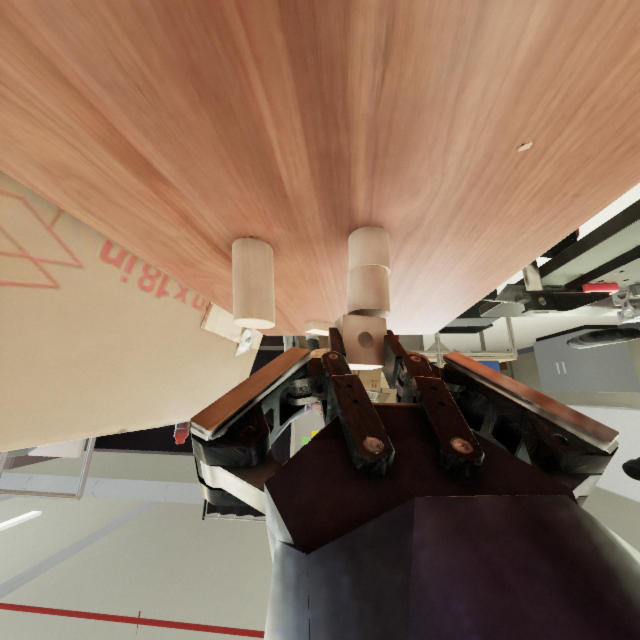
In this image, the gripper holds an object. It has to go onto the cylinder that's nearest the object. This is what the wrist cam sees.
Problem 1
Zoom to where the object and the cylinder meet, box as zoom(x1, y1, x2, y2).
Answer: zoom(290, 280, 400, 390)
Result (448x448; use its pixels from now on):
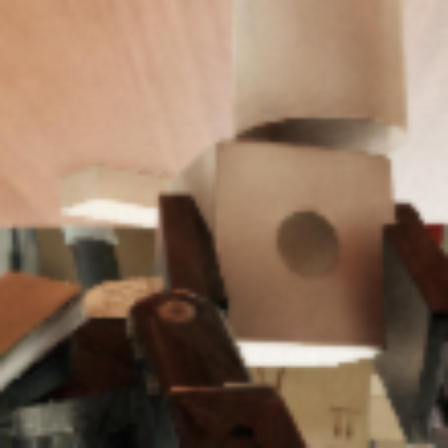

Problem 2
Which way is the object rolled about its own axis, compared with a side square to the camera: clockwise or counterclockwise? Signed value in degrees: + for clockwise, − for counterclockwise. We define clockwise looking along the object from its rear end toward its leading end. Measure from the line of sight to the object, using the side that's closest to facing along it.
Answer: 21

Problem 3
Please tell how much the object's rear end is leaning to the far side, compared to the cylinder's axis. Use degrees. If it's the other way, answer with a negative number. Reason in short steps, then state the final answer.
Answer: If it were straight, the object would be seen about 75° from end-on
It's seen about 74° from end-on
Its rear end leans 75 - 74 = 1° to the near side, so its leading end points to the far side
=> -1

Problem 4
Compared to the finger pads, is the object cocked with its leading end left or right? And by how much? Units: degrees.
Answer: 0°

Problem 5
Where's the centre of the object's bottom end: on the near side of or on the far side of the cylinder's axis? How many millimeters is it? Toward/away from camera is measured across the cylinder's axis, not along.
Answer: Hard to tell from this view: probably between 6.0 mm to the near side and 4.0 mm to the far side. I'd look again from closer, or from another side.

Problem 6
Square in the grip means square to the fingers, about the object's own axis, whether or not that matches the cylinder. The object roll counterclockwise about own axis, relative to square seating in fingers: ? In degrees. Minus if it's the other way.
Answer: -11

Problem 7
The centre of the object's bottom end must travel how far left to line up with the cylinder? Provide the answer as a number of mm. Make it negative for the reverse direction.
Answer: -7.8

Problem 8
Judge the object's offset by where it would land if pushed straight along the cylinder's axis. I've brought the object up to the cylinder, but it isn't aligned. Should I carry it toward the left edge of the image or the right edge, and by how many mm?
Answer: The right edge, 7.8 mm
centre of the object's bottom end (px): (271,169)
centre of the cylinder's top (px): (319,144)
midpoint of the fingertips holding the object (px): (278,250)
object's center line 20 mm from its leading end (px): (273,290)
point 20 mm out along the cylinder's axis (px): (323,264)
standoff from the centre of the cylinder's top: 4.1 mm
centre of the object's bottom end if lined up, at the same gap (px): (320,168)
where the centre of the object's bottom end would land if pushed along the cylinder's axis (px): (271,146)
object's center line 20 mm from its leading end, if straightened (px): (273,290)
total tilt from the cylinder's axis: 1°
